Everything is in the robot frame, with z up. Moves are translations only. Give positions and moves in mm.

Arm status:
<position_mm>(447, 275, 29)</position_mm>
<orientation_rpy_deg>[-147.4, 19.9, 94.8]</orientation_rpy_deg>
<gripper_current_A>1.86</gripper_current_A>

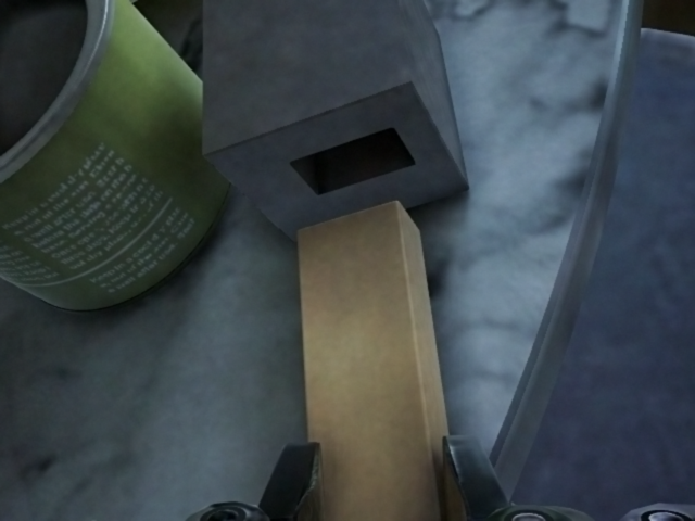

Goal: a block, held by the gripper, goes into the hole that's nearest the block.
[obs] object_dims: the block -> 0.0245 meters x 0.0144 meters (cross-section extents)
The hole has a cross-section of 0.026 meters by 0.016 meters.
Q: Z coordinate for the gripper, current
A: 29
